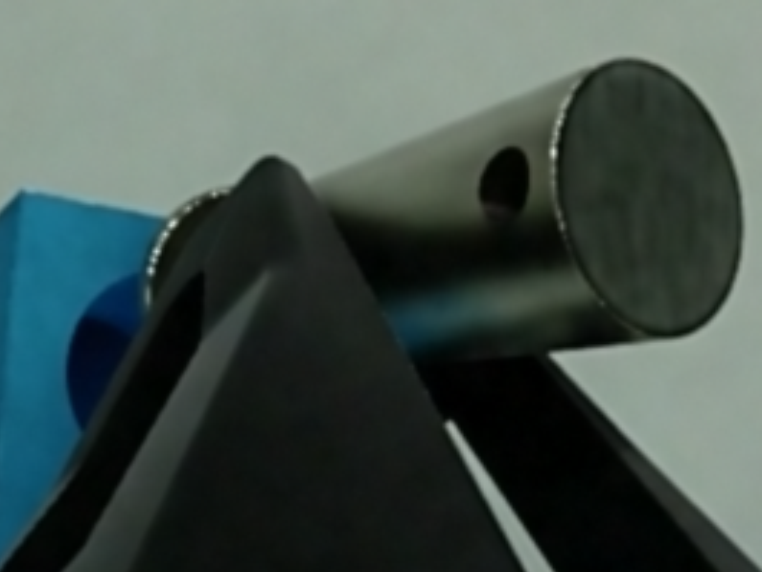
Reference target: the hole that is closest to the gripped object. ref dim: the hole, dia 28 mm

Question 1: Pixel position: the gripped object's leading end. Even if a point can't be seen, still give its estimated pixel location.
(240, 298)
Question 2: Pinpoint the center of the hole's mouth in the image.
(171, 377)
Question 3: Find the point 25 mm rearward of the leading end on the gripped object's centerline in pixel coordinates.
(352, 270)
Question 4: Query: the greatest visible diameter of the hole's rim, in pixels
221
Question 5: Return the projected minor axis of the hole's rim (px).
199
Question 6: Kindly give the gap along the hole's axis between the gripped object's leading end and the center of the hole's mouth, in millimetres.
13.7
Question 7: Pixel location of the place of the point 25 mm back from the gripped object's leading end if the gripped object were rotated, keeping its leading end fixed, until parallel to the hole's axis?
(359, 250)
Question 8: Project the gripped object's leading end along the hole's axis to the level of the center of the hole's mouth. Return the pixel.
(191, 318)
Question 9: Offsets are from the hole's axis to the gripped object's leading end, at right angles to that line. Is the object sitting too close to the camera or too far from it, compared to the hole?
Too far
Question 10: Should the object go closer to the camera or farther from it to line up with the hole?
Closer
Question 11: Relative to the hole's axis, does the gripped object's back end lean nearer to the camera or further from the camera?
nearer
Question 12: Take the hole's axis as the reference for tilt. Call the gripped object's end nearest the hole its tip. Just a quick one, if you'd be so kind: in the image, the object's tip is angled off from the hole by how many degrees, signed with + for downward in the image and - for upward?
-4°
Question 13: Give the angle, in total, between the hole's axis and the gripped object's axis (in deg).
5
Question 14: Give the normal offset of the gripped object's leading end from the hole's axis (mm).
8.4
